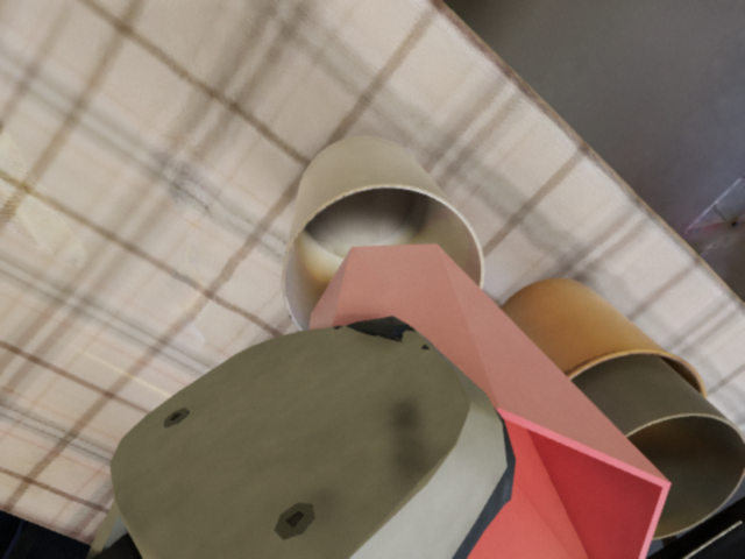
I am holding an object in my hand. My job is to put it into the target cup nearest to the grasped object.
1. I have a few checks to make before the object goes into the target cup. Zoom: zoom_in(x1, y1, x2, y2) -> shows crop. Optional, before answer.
zoom_in(140, 70, 520, 450)
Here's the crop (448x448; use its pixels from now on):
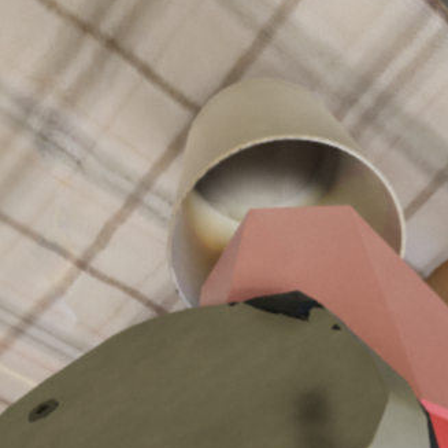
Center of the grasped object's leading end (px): (297, 284)
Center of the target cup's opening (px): (288, 251)
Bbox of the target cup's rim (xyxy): [171, 139, 401, 346]
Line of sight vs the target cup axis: 28°
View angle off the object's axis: 30°
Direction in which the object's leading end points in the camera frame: [-0.12, -0.43, 0.90]
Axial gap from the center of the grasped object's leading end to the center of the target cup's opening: 13.5 mm

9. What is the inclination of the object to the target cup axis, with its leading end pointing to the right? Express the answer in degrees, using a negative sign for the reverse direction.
-1

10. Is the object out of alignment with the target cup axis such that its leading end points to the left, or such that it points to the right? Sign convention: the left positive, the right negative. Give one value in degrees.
1

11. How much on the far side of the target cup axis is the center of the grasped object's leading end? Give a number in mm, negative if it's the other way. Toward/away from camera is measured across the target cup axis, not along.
3.9

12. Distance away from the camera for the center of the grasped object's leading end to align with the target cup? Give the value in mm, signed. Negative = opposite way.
-3.9

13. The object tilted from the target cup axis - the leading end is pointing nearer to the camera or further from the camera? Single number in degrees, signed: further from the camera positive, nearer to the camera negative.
1
